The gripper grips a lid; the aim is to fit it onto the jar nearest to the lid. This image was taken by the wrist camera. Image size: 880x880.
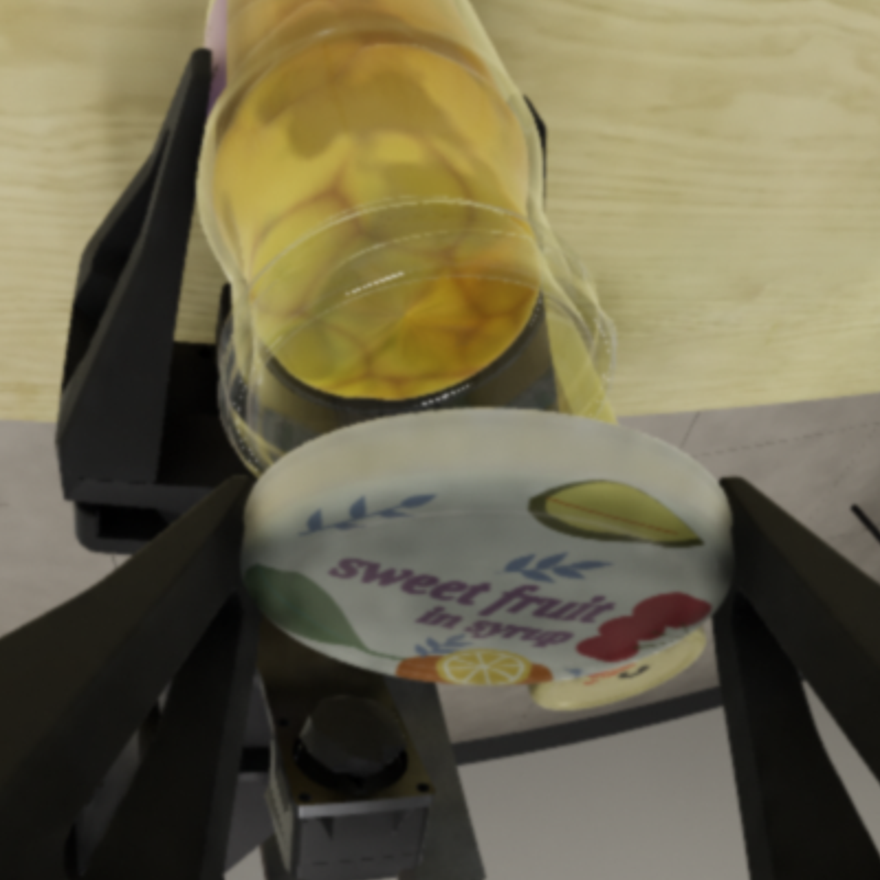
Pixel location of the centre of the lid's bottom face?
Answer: (487, 547)
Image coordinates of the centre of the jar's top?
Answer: (429, 415)
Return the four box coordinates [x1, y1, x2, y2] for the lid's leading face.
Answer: [245, 403, 731, 637]
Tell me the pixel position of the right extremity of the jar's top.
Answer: (619, 363)
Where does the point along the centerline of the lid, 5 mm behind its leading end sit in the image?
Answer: (487, 582)
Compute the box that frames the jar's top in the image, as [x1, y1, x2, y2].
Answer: [228, 272, 618, 521]
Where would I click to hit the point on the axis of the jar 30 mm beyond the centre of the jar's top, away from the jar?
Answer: (481, 612)
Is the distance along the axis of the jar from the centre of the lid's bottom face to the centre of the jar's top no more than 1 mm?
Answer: no
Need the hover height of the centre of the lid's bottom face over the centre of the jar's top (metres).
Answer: 0.021 m
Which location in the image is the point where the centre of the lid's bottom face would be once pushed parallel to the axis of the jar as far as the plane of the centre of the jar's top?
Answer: (451, 418)
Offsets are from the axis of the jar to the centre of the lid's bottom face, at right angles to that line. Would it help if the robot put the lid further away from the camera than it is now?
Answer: No
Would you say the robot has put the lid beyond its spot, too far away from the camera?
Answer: Yes
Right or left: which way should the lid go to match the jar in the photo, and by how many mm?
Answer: Left, 3 mm
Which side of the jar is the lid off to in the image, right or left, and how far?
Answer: Right, 3 mm
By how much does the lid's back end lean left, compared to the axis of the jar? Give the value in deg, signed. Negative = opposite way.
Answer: +14.2
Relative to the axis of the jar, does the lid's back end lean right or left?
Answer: left
